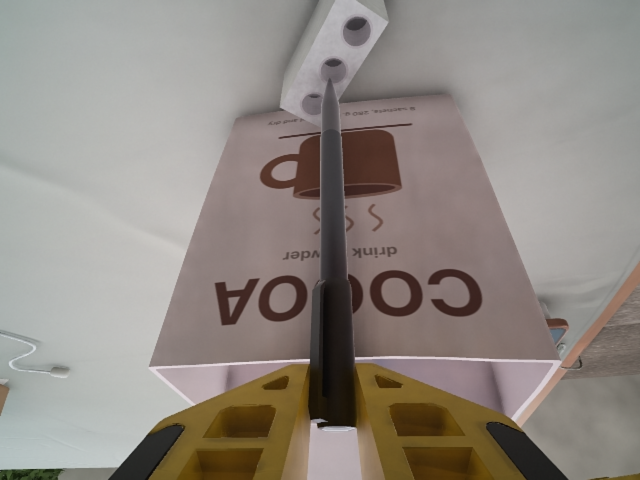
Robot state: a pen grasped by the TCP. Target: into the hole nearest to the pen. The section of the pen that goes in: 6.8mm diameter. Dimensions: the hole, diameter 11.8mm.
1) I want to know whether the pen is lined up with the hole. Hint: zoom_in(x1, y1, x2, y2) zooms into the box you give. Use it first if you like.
zoom_in(270, 30, 370, 130)
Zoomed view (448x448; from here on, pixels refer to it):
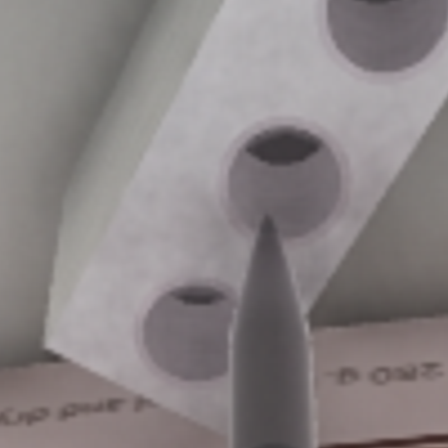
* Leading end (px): (267, 216)
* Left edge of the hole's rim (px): (227, 186)
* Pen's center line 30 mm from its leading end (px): (270, 399)
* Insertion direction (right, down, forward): [0.01, -0.78, 0.62]
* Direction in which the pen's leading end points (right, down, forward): [0.01, -0.83, 0.56]
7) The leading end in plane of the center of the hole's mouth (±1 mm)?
Yes
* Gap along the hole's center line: 0 mm
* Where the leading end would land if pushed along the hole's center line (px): (267, 216)
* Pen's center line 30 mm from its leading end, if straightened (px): (268, 377)
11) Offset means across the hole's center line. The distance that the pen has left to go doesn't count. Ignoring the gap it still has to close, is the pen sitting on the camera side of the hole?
No
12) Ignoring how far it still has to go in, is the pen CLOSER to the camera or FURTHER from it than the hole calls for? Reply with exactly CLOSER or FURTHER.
FURTHER
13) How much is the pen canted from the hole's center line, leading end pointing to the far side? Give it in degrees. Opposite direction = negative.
-5
